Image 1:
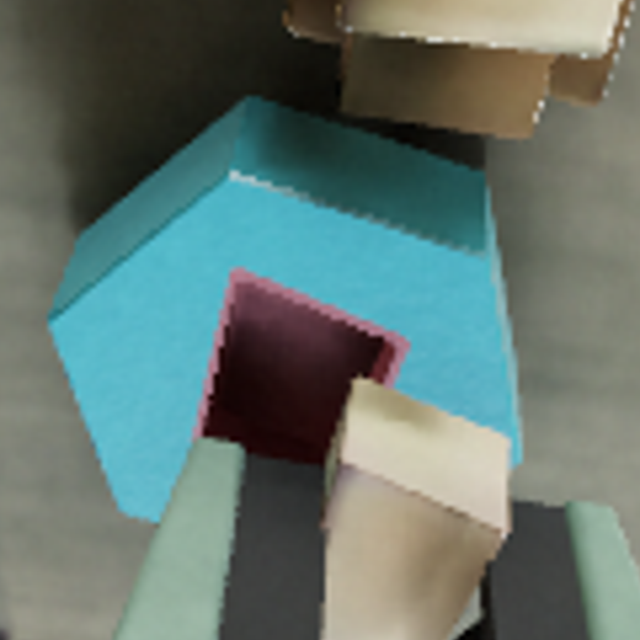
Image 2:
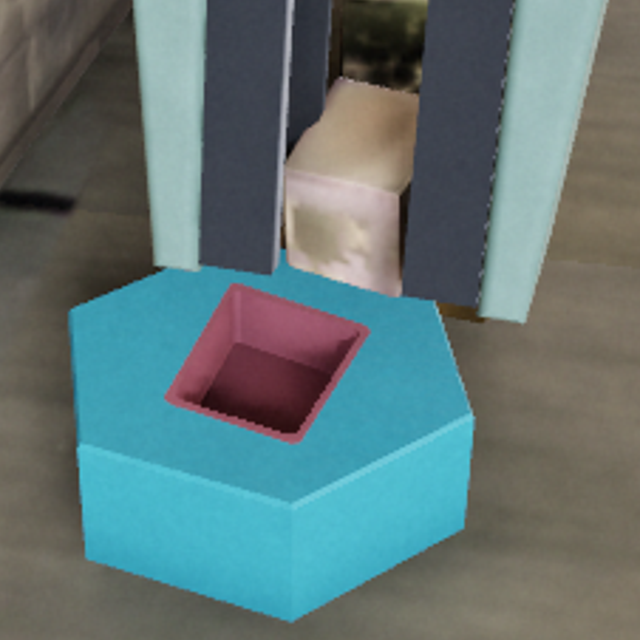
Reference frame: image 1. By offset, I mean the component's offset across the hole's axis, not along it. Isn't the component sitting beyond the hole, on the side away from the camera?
No
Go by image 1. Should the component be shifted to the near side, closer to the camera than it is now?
No
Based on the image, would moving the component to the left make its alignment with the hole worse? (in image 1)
No
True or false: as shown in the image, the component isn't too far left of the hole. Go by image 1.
True
